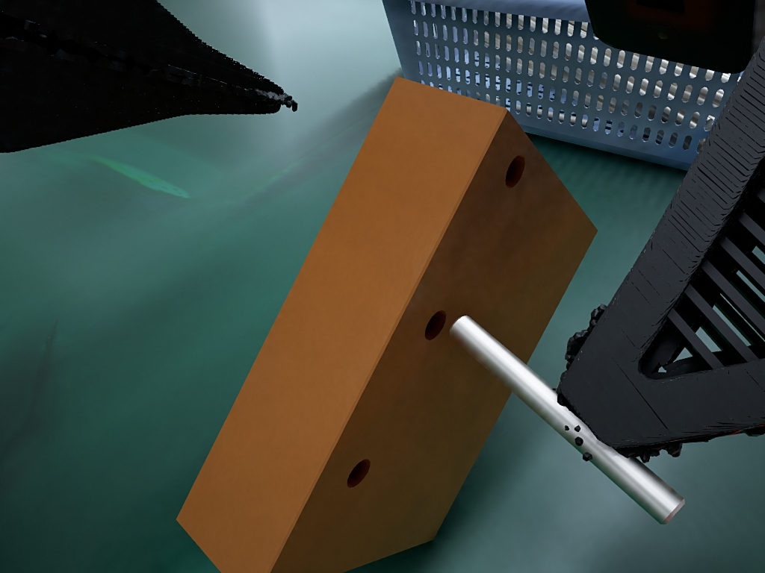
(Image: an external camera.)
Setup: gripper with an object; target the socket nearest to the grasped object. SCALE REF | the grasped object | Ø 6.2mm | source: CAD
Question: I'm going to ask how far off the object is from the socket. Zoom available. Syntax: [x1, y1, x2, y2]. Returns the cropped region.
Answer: [370, 240, 590, 460]
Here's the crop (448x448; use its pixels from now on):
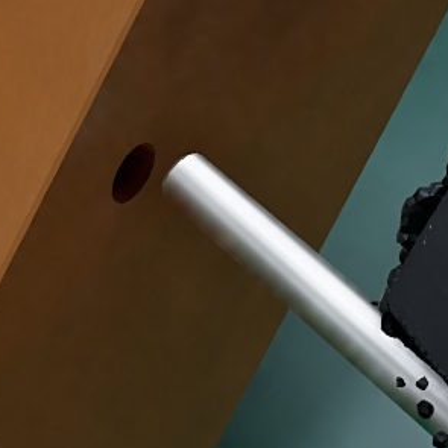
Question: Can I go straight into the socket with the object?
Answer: No. Swing the object's rear end 11° toward the top of the picture, pivoting on its leading end. Shift the object 3 mm toward the bottom of the picture and 4 mm away from the viewer. Then push it straight in.
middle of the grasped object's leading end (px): (178, 172)
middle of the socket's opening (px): (133, 173)
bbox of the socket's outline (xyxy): [111, 142, 154, 203]
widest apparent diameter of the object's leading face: 56 px
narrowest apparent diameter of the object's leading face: 23 px
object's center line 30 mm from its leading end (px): (392, 357)
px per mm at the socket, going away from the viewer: 3.9
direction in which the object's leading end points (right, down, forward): [-0.62, -0.57, 0.54]
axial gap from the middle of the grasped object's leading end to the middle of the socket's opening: 7 mm
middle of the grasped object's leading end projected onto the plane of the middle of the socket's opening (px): (131, 145)
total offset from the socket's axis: 5 mm
